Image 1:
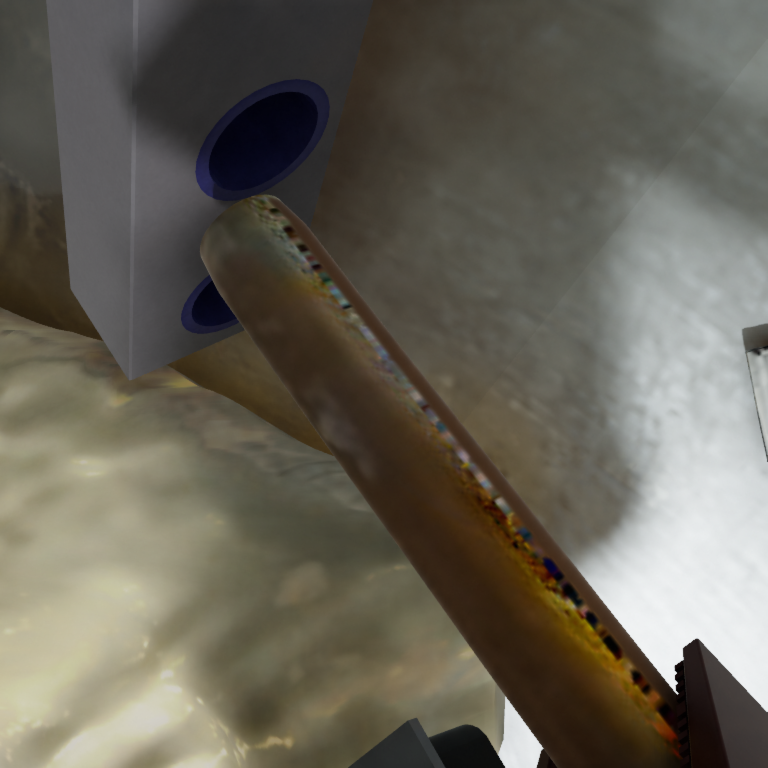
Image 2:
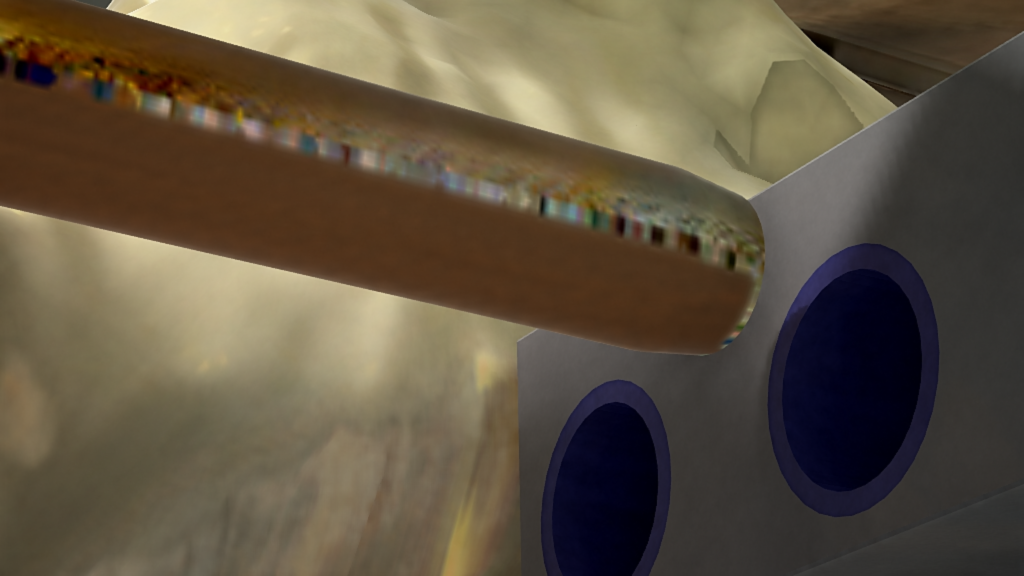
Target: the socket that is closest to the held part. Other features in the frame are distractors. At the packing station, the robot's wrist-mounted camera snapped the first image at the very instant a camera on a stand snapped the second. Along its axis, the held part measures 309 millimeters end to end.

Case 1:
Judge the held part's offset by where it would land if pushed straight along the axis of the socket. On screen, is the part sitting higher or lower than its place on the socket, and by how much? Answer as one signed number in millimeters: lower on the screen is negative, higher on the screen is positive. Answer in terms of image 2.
+11.2 mm

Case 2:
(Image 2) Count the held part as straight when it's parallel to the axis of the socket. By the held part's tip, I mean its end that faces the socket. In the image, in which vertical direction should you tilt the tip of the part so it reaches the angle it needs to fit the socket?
Up

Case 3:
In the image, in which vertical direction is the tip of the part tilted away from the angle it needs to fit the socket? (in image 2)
Down

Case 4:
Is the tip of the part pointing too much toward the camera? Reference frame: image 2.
No

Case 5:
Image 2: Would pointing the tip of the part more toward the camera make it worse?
No

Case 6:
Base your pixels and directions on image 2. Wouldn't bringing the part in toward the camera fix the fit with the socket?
Yes

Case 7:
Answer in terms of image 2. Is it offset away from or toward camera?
Away
